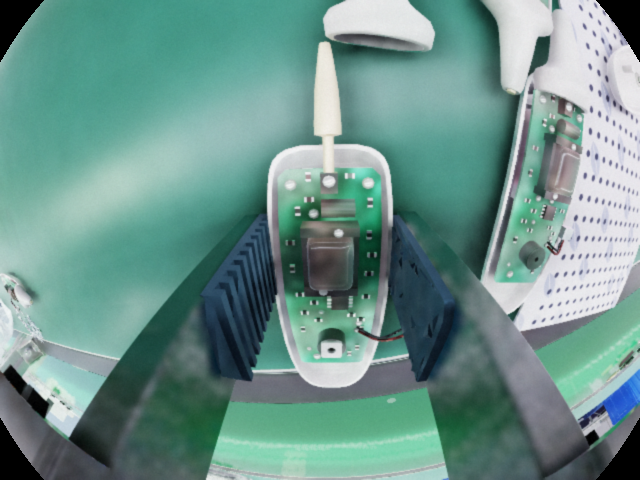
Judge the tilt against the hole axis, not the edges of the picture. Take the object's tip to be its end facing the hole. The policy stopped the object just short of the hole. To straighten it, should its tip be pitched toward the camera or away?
Its tip should be pitched toward the camera.

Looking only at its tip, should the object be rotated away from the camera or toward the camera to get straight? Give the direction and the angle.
Toward the camera, 5°

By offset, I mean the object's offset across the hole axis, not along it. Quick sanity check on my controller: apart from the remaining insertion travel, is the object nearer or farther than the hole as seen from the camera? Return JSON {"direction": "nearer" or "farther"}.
{"direction": "farther"}

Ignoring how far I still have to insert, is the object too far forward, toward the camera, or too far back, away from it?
It's too far back.

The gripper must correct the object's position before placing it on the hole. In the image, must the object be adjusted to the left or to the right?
To the right

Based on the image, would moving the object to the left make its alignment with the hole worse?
Yes

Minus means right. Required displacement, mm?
-13.3 mm

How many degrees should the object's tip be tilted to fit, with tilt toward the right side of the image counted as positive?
5°

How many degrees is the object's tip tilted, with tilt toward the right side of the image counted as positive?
-5°
